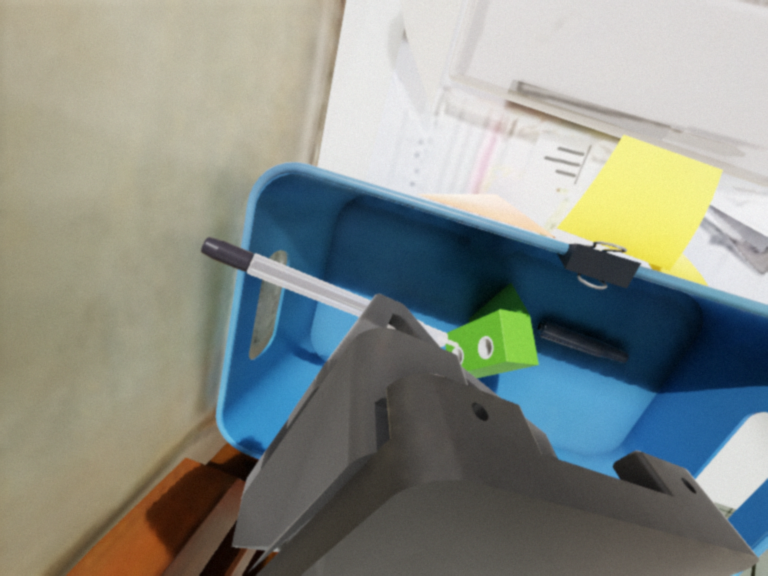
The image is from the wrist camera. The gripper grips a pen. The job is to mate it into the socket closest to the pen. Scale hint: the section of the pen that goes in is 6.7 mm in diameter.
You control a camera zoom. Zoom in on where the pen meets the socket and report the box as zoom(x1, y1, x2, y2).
zoom(390, 300, 510, 420)
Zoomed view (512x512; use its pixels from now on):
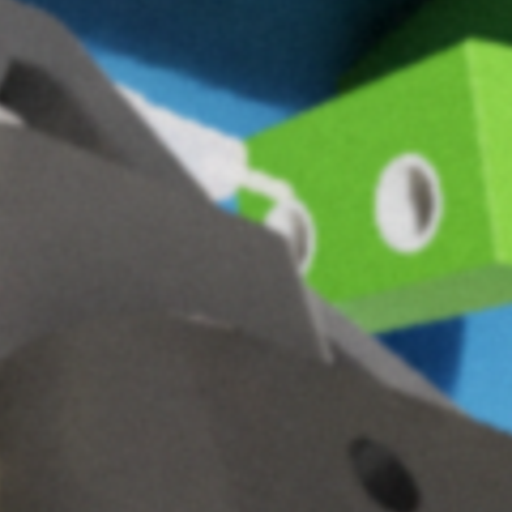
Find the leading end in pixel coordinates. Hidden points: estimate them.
(290, 195)
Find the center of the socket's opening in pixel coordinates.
(407, 203)
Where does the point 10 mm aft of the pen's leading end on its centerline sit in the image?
(218, 166)
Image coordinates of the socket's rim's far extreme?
(381, 199)
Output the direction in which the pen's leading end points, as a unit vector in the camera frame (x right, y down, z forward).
[0.86, 0.37, 0.35]
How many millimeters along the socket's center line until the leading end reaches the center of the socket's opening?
18 mm
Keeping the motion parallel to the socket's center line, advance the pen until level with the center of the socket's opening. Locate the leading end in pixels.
(420, 211)
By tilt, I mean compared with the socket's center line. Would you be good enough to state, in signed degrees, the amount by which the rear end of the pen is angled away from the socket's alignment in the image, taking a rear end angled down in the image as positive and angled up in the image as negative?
-12°
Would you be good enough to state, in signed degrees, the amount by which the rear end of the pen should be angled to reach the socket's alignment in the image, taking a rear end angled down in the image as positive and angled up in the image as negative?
+12°
